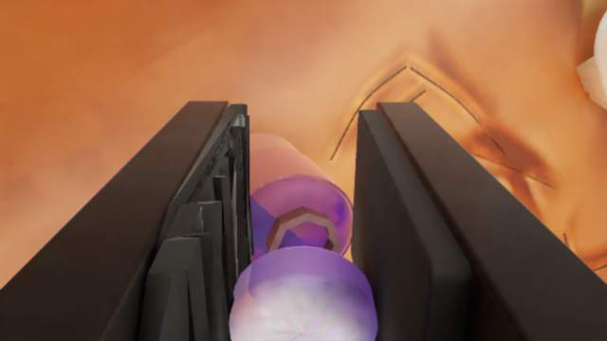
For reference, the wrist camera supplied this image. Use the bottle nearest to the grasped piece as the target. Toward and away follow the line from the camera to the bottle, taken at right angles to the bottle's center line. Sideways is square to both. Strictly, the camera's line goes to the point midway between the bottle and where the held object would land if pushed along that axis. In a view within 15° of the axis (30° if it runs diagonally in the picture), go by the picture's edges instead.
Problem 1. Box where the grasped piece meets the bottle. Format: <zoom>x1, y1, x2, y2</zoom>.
<zoom>140, 51, 430, 341</zoom>
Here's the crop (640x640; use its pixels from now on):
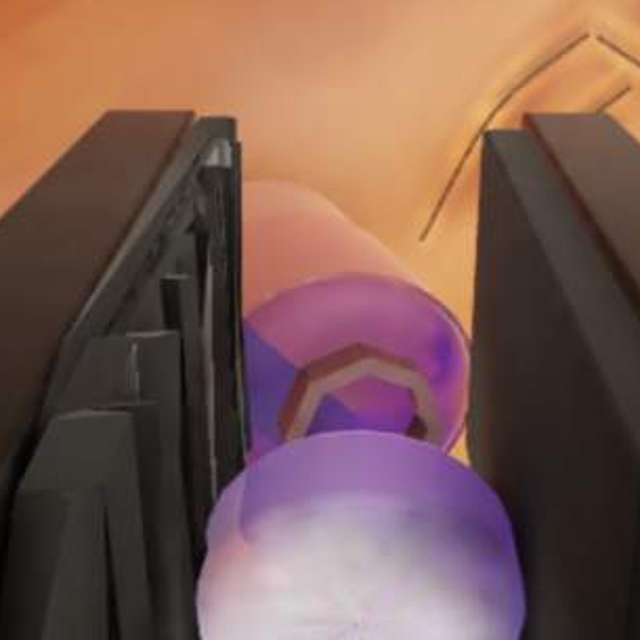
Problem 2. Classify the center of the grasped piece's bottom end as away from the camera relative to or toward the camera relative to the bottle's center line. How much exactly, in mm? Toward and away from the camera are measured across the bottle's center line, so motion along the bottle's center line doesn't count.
toward, 7 mm
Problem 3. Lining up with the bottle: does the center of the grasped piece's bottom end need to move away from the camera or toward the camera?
away
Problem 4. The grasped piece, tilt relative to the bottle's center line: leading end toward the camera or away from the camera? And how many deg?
toward, 1°
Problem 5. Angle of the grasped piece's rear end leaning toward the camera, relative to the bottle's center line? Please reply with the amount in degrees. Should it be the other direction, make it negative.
-1
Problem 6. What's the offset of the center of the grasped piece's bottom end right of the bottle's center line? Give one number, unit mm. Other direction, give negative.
-4
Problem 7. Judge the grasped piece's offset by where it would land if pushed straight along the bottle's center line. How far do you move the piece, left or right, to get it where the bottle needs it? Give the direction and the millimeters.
4 mm right
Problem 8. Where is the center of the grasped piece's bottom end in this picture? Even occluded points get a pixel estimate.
(359, 538)
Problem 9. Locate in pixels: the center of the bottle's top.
(366, 434)
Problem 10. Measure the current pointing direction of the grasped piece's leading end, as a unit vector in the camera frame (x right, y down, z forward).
[-0.01, -0.39, 0.92]
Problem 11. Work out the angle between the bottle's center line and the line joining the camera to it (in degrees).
29°
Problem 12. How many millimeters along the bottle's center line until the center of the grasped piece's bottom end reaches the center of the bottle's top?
24 mm
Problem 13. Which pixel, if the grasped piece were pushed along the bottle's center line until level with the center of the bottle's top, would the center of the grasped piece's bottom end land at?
(287, 386)
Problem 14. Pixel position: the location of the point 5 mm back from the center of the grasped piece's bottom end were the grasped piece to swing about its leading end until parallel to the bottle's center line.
(381, 584)
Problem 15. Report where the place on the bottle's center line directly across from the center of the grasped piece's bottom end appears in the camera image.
(462, 595)
